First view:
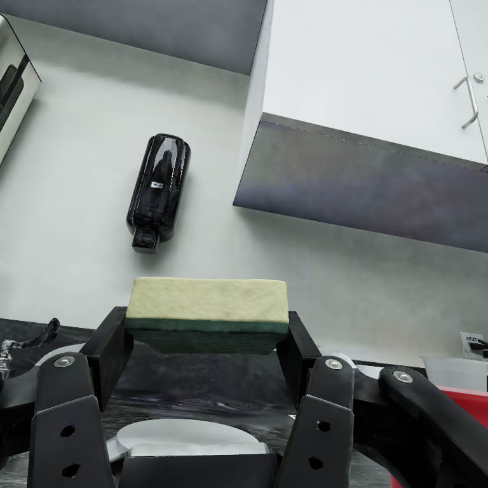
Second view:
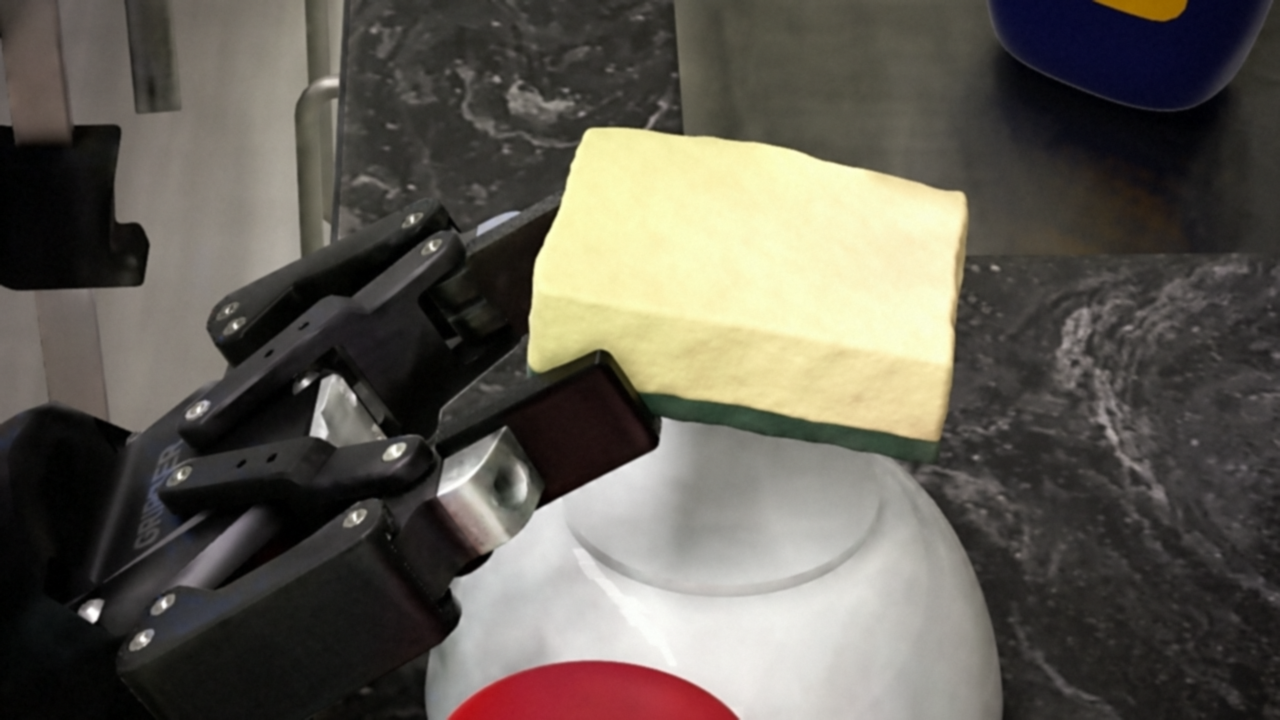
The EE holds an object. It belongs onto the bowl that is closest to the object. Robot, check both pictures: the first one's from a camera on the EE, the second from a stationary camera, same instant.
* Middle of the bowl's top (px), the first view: [190, 436]
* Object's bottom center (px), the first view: [209, 347]
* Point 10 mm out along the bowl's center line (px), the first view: [194, 411]
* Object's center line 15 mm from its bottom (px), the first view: [211, 317]
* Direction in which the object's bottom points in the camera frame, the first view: [-0.02, 0.89, -0.45]
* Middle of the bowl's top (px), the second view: [719, 486]
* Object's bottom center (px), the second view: [746, 338]
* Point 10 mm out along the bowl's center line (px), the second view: [721, 445]
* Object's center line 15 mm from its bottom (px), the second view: [757, 271]
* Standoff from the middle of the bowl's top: 38 mm
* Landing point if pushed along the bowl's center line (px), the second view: [741, 494]
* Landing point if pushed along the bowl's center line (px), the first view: [197, 434]

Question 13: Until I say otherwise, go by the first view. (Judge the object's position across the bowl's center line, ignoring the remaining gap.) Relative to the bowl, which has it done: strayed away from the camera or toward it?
away

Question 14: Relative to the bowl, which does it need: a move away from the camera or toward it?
toward

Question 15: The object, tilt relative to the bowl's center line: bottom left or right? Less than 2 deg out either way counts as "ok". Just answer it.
Right

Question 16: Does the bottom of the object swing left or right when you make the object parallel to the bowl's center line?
Left

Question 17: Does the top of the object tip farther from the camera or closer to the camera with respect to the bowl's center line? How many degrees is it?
7 deg farther

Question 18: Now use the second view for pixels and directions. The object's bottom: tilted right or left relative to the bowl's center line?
Left

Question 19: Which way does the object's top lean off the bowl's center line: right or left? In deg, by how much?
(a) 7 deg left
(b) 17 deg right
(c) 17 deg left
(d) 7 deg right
d

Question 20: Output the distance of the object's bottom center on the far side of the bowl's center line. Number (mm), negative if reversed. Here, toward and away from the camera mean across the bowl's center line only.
-3
